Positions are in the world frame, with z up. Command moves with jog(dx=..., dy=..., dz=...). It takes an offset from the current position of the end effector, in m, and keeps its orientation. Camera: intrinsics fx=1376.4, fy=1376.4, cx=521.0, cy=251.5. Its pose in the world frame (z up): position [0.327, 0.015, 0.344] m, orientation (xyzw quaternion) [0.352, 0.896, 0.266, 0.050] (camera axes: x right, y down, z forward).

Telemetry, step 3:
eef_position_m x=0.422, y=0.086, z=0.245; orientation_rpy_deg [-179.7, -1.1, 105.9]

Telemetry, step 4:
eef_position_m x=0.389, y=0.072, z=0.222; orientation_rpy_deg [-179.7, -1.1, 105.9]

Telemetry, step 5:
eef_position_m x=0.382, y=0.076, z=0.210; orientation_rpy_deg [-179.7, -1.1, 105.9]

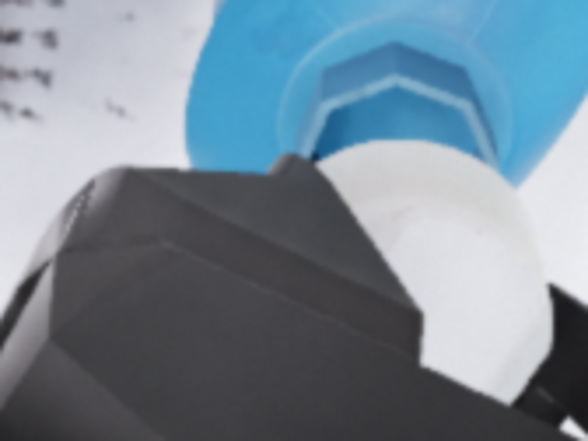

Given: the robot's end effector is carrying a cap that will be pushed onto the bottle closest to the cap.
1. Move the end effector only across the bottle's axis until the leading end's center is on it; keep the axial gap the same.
jog(dx=0.000, dy=0.000, dz=0.000)
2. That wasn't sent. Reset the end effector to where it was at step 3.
jog(dx=0.040, dy=0.010, dz=0.035)
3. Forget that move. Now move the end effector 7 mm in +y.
jog(dx=0.000, dy=0.007, dz=0.000)
